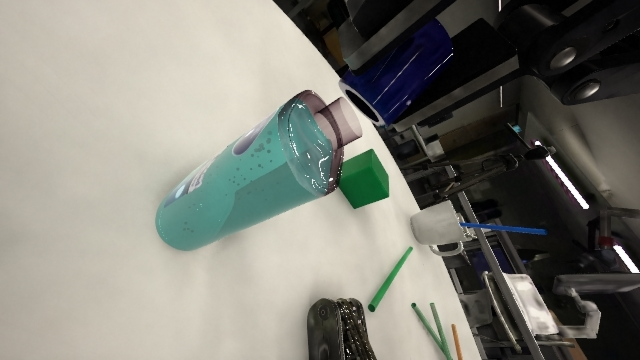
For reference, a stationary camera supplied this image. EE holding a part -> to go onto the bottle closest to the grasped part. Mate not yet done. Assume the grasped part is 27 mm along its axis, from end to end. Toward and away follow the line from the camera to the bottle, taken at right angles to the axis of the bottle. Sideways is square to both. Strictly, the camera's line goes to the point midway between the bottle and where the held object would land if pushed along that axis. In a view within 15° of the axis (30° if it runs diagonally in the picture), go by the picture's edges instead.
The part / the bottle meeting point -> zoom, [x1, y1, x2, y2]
[280, 20, 500, 240]
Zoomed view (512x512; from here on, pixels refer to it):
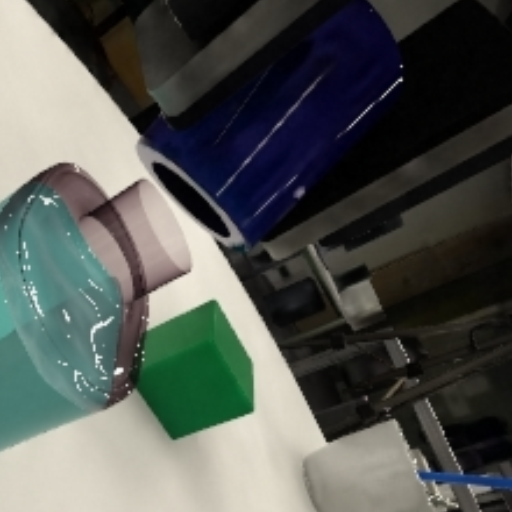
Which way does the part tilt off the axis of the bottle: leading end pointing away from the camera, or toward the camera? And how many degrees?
toward, 21.6 deg
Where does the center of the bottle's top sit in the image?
(108, 259)
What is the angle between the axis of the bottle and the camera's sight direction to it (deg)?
68.9 deg
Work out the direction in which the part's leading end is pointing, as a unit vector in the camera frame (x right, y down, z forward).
[-0.67, 0.72, 0.17]
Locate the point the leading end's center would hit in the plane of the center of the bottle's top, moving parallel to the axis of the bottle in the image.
(106, 250)
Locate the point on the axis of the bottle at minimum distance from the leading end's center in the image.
(193, 210)
